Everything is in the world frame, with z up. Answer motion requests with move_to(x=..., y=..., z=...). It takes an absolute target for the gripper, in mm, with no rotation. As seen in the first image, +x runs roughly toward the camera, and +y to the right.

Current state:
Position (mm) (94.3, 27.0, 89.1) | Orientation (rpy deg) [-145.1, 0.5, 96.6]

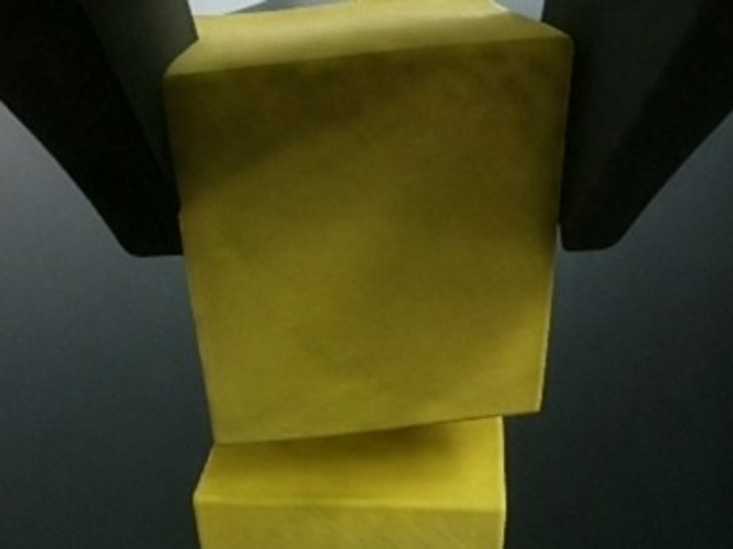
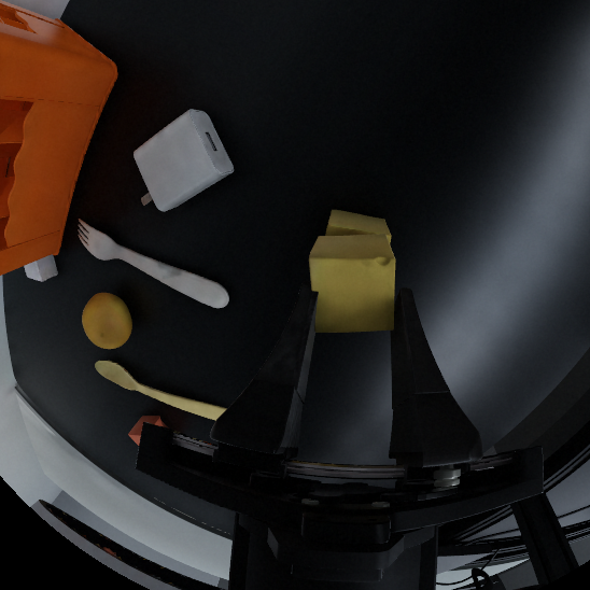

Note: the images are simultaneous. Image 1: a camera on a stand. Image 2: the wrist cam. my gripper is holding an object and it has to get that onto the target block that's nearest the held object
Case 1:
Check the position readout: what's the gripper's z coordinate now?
89.1 mm

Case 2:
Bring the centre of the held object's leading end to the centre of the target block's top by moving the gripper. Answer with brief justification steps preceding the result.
Now at (94.3, 27.0, 89.1)
Move by (-0.3, -0.1, -8.1)
x: 94.3 - 0.3 = 94.0
y: 27.0 - 0.1 = 26.9
z: 89.1 - 8.1 = 81.0
=> move_to(x=94.0, y=26.9, z=81.0)

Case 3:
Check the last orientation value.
[-145.1, 0.5, 96.6]
